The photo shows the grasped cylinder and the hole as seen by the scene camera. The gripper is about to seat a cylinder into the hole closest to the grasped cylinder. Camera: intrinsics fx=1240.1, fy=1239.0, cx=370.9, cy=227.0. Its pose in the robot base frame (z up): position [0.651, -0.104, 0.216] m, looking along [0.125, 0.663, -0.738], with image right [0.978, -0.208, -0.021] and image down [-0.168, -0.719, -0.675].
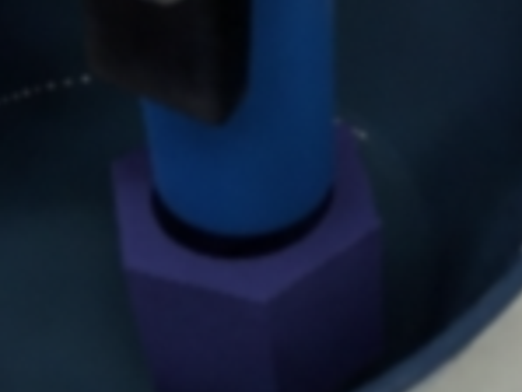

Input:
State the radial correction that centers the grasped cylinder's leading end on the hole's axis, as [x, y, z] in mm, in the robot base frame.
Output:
[-1.0, -2.3, 0.0]
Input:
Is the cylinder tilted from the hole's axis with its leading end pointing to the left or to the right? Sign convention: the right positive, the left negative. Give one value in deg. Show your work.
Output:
Leading end at (245,169)
10 mm back along its center line: (241,126)
If it were straight, that would be at (239,125)
The difference has a component of 2.1 px to the right
At about 6.26 px/mm, that's 2.1 / 6.26 = 0.3 mm
Its rear end leans asin(0.3 / 10) = 2° that way, so its leading end points to the left
Answer: -2
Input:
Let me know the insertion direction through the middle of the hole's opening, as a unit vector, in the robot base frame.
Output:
[0.00, 0.00, -1.00]
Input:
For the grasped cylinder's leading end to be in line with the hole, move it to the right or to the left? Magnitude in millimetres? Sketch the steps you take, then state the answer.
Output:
Leading end at (245,169), hole at (242,190)
Gap along the axis ≈ 2.4 mm
Pushed straight in, it lands at (246,179)
Its miss has a component of 5.5 px to the right
Scale that way ≈ 6.01 px/mm
Offset = 5.5 / 6.01 = 0.9 mm
Answer: left, 0.9 mm
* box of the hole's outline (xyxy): [150, 128, 333, 259]
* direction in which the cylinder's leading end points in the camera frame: [-0.02, 0.66, 0.75]
